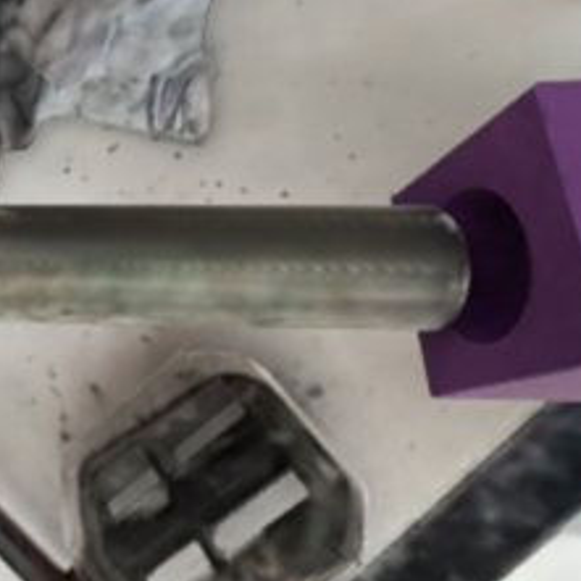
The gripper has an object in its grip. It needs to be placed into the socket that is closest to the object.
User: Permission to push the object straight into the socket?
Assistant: No. Tilt the object's rear end 3° away from the viewer, pivoting on its leading end. Move the object 11 mm toward the viewer. Then push it straight in.
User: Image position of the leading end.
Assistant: (427, 268)
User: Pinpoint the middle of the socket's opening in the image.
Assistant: (474, 265)
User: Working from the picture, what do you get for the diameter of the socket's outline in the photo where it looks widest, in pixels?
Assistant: 157
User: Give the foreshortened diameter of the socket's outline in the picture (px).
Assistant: 101
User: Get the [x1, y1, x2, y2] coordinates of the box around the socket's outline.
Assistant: [429, 187, 530, 344]
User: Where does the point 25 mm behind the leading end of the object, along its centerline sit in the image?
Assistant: (309, 266)
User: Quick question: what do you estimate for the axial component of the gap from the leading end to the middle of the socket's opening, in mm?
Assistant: 3
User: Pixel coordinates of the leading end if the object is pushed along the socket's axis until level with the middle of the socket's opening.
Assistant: (443, 267)
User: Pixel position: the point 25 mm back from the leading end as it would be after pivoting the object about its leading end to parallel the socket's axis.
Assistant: (307, 268)
